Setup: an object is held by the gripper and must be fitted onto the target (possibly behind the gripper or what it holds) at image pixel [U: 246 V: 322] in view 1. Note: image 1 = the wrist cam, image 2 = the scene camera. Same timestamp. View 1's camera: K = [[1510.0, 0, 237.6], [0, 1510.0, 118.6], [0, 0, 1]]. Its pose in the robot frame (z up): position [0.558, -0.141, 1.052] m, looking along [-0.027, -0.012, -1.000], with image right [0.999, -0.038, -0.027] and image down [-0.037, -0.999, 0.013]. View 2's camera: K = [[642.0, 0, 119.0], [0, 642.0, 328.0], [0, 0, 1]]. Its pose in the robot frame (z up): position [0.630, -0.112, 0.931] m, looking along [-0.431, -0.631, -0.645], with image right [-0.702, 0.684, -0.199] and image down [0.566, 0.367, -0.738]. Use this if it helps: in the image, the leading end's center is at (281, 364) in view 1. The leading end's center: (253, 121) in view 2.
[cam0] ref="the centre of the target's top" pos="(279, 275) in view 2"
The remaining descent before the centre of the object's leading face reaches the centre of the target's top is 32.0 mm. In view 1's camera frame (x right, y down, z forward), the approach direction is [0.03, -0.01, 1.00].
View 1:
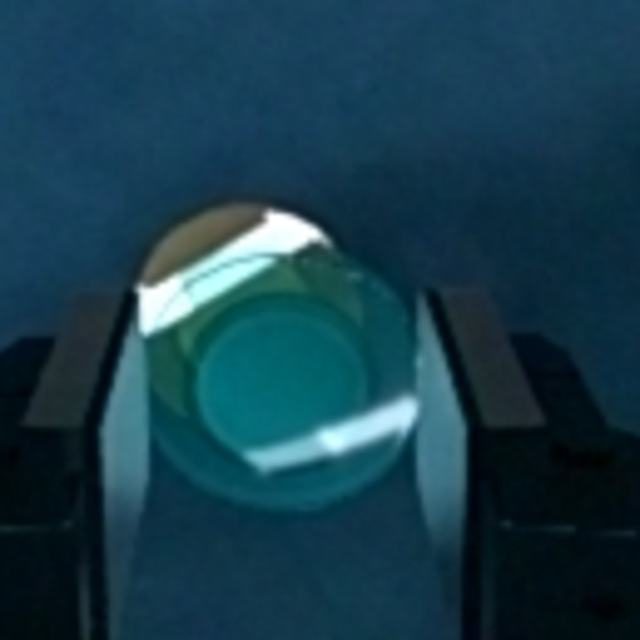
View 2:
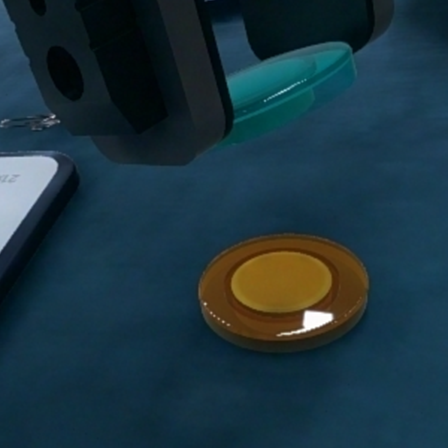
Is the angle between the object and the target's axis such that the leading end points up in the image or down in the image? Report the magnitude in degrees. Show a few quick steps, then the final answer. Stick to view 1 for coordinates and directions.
Leading end at (281, 364)
10 mm back along its center line: (282, 410)
If it were straight, that would be at (281, 381)
The difference has a component of 29.8 px down in the image
At about 9.76 px/mm, that's 29.8 / 9.76 = 3.1 mm
Its rear end leans asin(3.1 / 10) = 18° that way, so its leading end points up in the image
Final answer: Up, 18°
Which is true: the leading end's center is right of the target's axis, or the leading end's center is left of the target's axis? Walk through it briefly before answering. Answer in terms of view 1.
Leading end at (281, 364), target at (246, 322)
Gap along the axis ≈ 32.0 mm
Pushed straight on, it lands at (280, 321)
Its miss has a component of 34.5 px right
Scale that way ≈ 7.7 px/mm
Offset = 34.5 / 7.7 = 4.5 mm
Final answer: Right
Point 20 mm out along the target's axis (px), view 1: (242, 347)
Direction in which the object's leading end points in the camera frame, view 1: [0.02, -0.32, 0.95]
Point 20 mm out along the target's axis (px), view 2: (275, 179)
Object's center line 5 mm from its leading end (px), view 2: (243, 89)
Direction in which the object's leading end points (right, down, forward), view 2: [0.40, 0.82, 0.42]
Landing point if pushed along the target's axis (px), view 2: (265, 289)
